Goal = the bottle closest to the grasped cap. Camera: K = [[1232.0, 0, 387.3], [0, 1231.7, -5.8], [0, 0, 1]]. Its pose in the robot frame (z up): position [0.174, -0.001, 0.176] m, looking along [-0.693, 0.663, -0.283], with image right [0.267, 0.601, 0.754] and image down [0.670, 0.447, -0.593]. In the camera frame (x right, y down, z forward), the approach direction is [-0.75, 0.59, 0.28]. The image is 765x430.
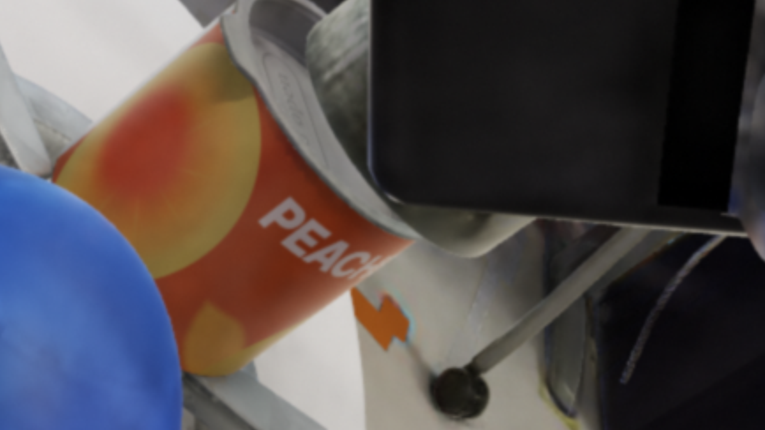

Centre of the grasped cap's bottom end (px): (399, 137)
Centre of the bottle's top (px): (115, 304)
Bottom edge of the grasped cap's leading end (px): (485, 251)
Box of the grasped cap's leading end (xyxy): [303, 23, 490, 260]
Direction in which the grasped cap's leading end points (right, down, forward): [-0.75, 0.59, 0.30]
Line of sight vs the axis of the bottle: 55°
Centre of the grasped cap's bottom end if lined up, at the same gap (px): (361, 118)
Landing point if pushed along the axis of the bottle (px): (160, 314)
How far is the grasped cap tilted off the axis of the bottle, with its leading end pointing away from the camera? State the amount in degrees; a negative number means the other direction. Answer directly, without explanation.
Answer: 1
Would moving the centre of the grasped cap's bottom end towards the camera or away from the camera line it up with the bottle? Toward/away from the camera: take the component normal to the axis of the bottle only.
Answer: Towards
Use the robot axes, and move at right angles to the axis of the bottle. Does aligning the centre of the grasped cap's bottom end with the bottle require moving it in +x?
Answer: Yes
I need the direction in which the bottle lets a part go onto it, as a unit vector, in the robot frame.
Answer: [0.00, 0.00, -1.00]
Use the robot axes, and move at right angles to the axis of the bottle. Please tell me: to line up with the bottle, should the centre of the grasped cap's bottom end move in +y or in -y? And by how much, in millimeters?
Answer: -y, 6 mm
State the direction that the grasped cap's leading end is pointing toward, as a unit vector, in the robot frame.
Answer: [-0.01, 0.01, -1.00]
